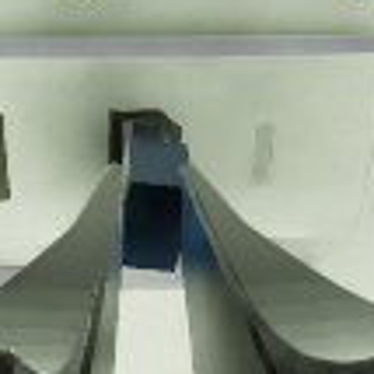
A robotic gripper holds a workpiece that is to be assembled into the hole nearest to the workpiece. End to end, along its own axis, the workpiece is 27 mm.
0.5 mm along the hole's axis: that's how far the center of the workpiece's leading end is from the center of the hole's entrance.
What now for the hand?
It's lined up and straight, so push it straight in.

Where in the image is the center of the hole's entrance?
x=144, y=156

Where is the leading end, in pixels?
x=146, y=156

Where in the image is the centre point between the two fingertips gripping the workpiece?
x=147, y=175

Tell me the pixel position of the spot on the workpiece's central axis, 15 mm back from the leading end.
x=149, y=194

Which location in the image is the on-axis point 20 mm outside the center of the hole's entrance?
x=149, y=207

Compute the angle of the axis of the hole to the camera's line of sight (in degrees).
32

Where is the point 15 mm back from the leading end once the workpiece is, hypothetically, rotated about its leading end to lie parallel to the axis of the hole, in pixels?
x=150, y=194
